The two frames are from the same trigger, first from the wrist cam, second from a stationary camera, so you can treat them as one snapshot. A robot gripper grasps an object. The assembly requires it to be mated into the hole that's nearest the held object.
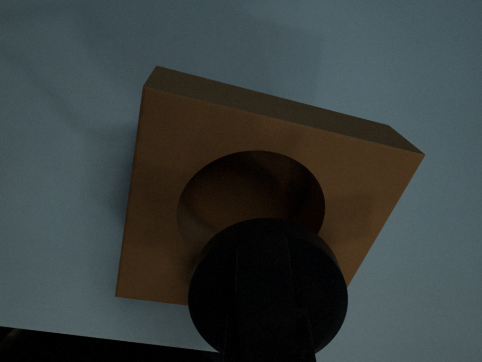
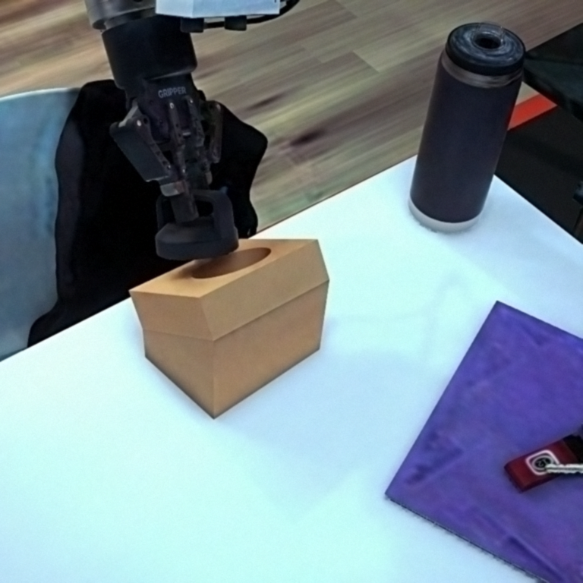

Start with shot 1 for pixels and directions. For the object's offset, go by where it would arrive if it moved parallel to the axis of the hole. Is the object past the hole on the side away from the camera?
Yes
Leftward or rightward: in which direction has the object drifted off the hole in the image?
Rightward
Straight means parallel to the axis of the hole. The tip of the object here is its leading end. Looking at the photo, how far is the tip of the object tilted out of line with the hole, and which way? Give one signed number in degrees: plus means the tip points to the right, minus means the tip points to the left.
5°
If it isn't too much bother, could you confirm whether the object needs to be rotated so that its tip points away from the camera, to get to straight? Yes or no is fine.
No
